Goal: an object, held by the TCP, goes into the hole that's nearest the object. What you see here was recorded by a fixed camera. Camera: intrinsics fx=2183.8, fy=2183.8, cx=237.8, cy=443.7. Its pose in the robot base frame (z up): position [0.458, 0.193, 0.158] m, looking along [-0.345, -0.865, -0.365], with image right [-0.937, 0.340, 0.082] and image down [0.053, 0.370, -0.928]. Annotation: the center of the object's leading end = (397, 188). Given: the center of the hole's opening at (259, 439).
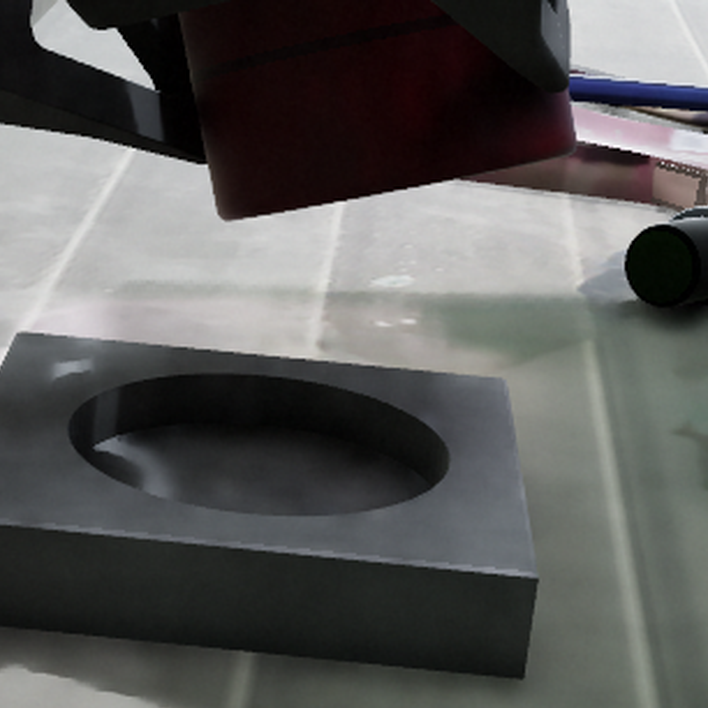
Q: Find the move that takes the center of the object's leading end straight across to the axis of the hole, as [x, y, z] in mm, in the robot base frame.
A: [29.2, 16.2, 0.0]
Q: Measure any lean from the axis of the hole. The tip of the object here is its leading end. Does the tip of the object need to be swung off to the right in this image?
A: No.
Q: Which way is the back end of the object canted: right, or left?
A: It's canted left.
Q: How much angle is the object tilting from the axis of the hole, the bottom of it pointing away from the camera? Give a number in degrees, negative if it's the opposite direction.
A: -14
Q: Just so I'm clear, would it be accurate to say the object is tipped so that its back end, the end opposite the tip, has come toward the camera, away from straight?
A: No
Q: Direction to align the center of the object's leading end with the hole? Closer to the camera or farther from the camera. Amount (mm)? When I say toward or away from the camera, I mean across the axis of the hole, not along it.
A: 26.7 mm closer
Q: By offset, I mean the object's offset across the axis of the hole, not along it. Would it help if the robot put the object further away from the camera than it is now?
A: No
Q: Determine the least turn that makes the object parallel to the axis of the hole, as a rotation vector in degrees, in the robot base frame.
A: [-19, -10, 0]
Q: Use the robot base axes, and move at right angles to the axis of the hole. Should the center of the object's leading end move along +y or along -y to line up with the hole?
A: +y
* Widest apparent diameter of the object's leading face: 365 px
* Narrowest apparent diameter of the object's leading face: 5 px
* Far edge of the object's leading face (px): (405, 184)
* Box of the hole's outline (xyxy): [68, 373, 449, 516]
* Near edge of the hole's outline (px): (246, 513)
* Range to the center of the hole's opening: 38.6 cm
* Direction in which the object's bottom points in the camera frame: [0.19, 0.98, 0.11]
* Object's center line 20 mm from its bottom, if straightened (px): (409, 79)
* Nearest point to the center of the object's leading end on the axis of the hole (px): (279, 216)
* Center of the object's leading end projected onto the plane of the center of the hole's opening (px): (374, 399)
